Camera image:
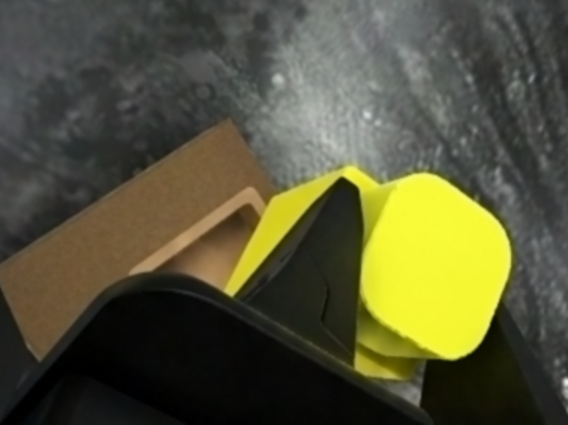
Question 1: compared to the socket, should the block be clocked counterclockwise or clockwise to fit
clockwise
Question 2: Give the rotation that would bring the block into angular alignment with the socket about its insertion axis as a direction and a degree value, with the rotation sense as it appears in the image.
clockwise 25 deg
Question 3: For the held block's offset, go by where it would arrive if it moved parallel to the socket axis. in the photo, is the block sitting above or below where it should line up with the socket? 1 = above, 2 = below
1
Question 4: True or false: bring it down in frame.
True
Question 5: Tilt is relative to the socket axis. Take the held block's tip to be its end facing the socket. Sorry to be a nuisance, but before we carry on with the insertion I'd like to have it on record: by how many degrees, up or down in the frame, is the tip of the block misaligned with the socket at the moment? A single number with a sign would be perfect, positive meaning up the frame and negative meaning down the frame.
-4°
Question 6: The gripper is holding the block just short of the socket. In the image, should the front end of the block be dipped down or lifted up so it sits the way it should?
up
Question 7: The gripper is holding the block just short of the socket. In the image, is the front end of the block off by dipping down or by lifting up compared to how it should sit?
down
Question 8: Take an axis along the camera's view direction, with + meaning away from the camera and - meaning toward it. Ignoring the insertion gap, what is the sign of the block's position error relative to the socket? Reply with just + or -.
+
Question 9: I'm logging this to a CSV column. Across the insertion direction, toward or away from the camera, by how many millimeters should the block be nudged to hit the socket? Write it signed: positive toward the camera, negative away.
3.4
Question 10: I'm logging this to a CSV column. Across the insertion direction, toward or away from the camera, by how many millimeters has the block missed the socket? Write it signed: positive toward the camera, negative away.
-3.4
